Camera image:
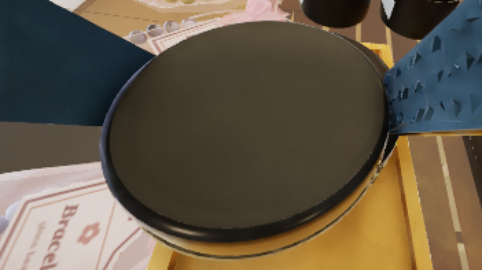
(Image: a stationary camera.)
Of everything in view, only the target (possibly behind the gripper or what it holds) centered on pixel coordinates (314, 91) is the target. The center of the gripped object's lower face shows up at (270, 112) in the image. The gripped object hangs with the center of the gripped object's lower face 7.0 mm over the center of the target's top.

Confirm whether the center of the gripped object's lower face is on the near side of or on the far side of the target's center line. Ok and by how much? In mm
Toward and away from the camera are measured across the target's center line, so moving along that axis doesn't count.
10.7 mm to the near side
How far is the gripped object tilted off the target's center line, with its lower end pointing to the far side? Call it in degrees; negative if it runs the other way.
-8
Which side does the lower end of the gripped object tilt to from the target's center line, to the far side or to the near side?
Near side
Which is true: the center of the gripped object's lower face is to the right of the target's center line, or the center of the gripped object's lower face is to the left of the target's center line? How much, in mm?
13.7 mm left
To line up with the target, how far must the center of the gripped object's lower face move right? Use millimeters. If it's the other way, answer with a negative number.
13.7
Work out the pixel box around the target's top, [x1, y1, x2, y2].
[210, 27, 404, 192]
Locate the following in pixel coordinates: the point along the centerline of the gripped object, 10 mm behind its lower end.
(266, 89)
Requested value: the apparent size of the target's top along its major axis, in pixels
195
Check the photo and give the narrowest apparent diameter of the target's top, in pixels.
164
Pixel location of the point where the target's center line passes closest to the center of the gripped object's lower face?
(315, 79)
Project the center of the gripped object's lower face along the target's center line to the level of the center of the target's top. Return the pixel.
(272, 123)
